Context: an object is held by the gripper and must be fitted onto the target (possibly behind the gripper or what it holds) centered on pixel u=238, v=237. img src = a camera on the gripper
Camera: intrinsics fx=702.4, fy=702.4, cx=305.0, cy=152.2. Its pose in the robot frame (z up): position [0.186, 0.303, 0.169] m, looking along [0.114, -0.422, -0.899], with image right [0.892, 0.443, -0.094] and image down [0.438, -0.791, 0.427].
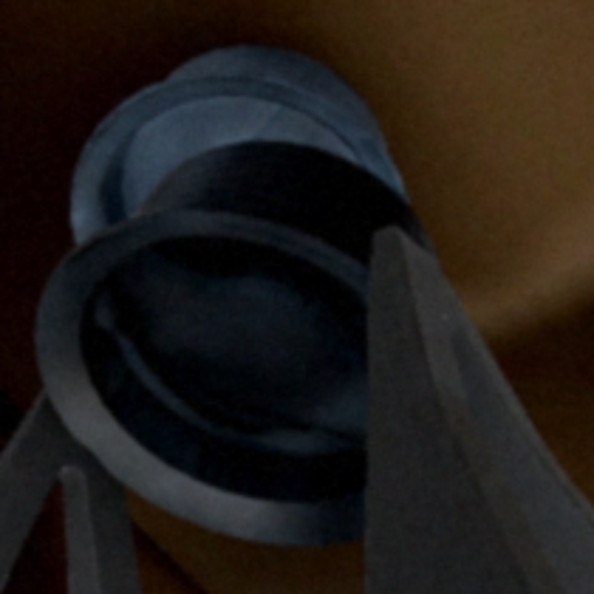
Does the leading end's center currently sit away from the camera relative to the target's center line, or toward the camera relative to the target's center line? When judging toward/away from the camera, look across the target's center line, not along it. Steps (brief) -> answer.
Leading end at (288, 274), target at (238, 237)
Gap along the axis ≈ 5.2 mm
Pushed straight on, it lands at (290, 260)
Its miss has a component of 9.0 px away from the camera
Scale that way ≈ 3.77 px/mm
Offset = 9.0 / 3.77 = 2.4 mm
Answer: away

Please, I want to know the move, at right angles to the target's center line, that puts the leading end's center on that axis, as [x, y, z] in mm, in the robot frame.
[-12.8, -0.4, 0.0]

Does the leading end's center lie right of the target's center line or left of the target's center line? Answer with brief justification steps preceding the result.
Leading end at (288, 274), target at (238, 237)
Gap along the axis ≈ 5.2 mm
Pushed straight on, it lands at (290, 260)
Its miss has a component of 56.6 px right
Scale that way ≈ 4.51 px/mm
Offset = 56.6 / 4.51 = 12.5 mm
Answer: right

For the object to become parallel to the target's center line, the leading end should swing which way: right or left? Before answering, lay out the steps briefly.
Leading end at (288, 274)
30 mm back along its center line: (246, 377)
If it were straight, that would be at (268, 373)
The difference has a component of 19.4 px left
At about 5.61 px/mm, that's 19.4 / 5.61 = 3.5 mm
Its tail end leans asin(3.5 / 30) = 7° that way, so its leading end points right
Answer: left

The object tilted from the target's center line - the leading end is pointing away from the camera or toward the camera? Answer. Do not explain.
toward
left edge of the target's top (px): (69, 193)
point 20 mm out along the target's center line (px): (219, 292)
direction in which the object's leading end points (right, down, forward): [0.22, -0.46, 0.86]
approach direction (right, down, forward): [0.09, -0.43, 0.90]
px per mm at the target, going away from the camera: 3.8
